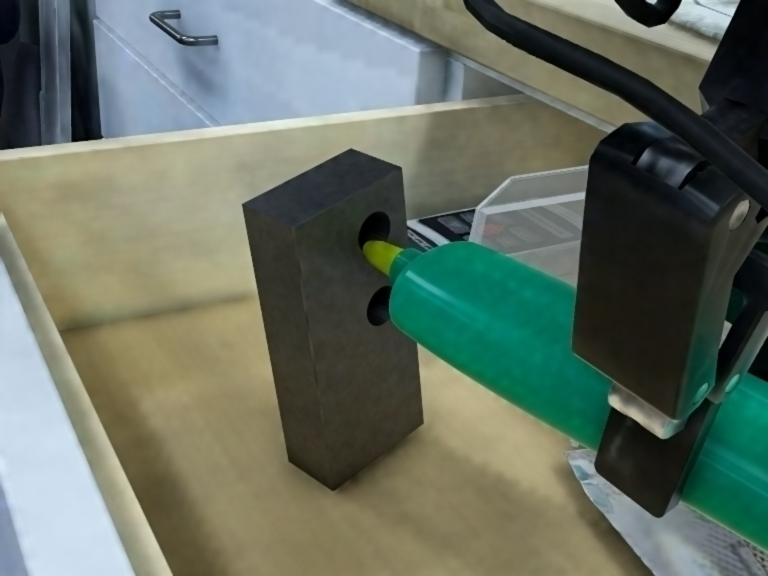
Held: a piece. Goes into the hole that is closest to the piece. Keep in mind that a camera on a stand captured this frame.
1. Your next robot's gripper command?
Swing the piece's rear end 3° up in the image, pivoting on its leading end. Shift the piece 5.4 mm up in the image and 2.5 mm farther from the camera. Then guide it straight in.
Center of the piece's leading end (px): [367, 247]
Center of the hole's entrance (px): [374, 232]
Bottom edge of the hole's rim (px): [365, 253]
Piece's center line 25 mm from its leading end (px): [421, 276]
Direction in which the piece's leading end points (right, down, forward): [-0.69, -0.39, 0.62]
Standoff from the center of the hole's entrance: 2.0 mm
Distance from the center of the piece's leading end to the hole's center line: 5.9 mm
